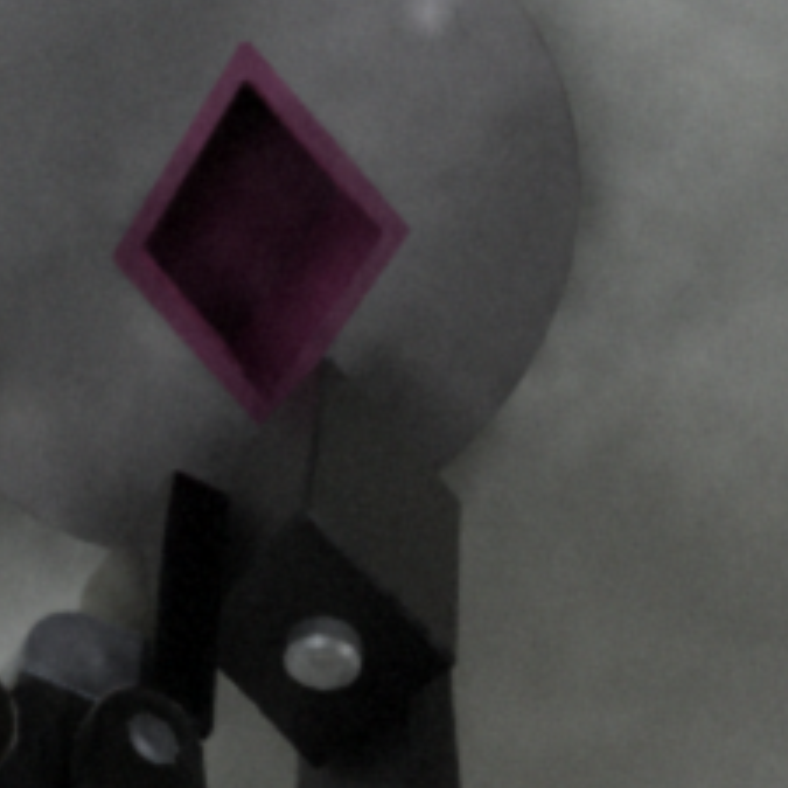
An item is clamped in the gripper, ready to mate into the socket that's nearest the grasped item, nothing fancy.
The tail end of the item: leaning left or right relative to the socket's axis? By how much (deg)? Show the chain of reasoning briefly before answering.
Leading end at (331, 486)
20 mm back along its center line: (315, 614)
If it were straight, that would be at (390, 577)
The difference has a component of 69.9 px left
At about 8.95 px/mm, that's 69.9 / 8.95 = 7.8 mm
Its tail end leans asin(7.8 / 20) = 23° that way, so its leading end points right
=> Left, 23°

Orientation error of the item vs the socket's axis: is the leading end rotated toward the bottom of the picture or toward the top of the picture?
Up

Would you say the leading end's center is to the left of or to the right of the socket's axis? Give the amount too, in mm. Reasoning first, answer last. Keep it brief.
Leading end at (331, 486), socket at (256, 244)
Gap along the axis ≈ 15.4 mm
Pushed straight in, it lands at (292, 427)
Its miss has a component of 34.9 px right
Scale that way ≈ 7.8 px/mm
Offset = 34.9 / 7.8 = 4.5 mm
=> Right, 4.5 mm

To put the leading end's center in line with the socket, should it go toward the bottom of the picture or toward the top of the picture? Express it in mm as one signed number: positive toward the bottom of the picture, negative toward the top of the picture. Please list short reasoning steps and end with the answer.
Leading end at (331, 486), socket at (256, 244)
Gap along the axis ≈ 15.4 mm
Pushed straight in, it lands at (292, 427)
Its miss has a component of 187.1 px toward the bottom of the picture
Scale that way ≈ 7.36 px/mm
Offset = 187.1 / 7.36 = 25.4 mm
=> -25.4

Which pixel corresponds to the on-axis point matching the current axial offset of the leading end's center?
(294, 292)

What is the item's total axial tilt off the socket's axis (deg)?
27°

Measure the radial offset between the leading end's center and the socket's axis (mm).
25.8 mm
